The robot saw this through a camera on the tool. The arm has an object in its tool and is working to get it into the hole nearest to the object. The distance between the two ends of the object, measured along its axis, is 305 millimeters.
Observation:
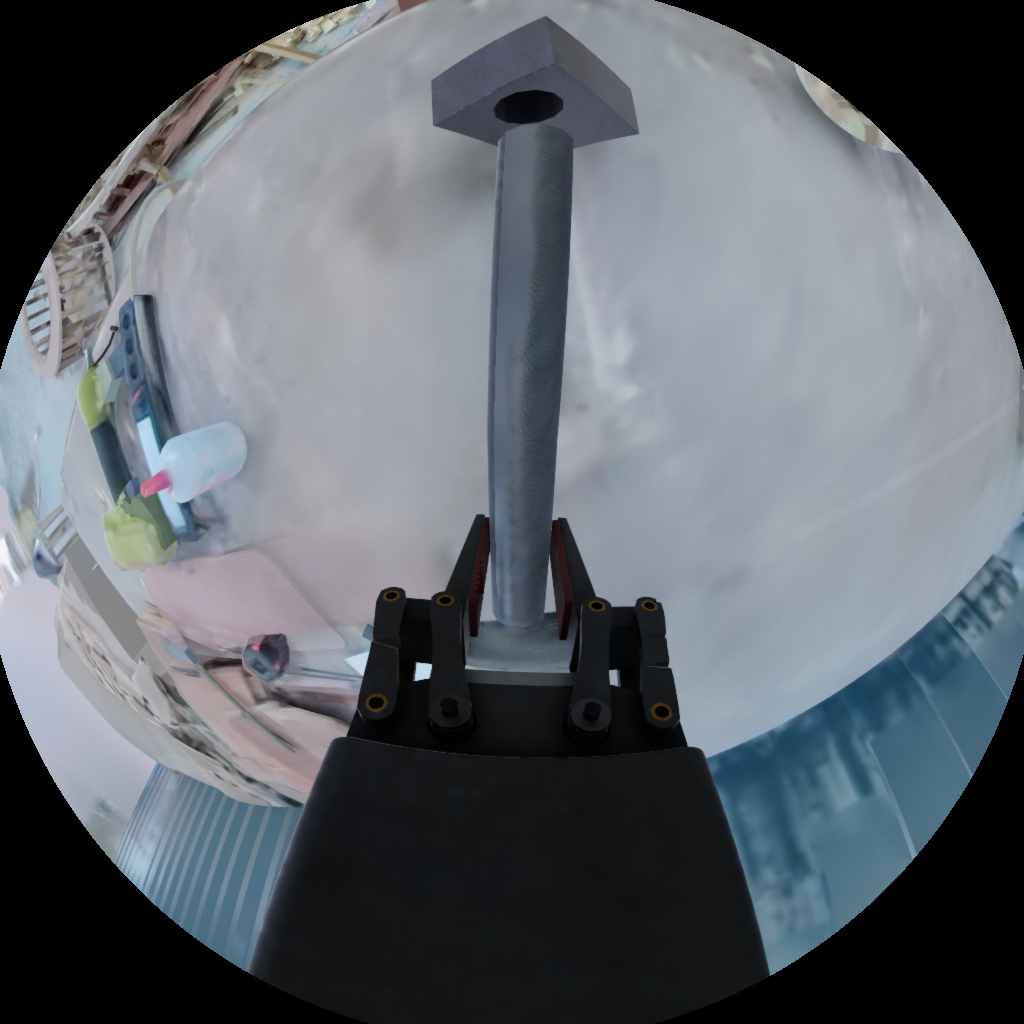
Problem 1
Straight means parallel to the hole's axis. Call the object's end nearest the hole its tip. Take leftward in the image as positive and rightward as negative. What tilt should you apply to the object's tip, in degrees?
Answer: 5°
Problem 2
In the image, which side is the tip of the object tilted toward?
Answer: Right
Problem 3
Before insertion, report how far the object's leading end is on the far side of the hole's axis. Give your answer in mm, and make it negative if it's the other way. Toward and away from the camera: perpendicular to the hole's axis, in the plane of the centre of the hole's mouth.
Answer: -19.1
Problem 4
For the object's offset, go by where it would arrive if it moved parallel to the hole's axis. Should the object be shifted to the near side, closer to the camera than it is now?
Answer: No
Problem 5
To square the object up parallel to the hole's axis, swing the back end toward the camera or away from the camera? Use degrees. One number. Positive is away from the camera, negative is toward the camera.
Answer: 5
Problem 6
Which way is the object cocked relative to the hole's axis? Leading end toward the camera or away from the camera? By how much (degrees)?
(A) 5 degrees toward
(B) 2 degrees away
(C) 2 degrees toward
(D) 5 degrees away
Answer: D
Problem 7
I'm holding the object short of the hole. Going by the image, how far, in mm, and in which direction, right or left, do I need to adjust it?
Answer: 1.7 mm, left
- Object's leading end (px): (535, 142)
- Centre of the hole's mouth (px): (528, 108)
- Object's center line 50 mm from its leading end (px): (533, 225)
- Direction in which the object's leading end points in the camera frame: [0.03, -0.91, -0.41]
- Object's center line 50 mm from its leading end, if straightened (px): (543, 228)
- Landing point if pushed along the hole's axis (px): (529, 90)
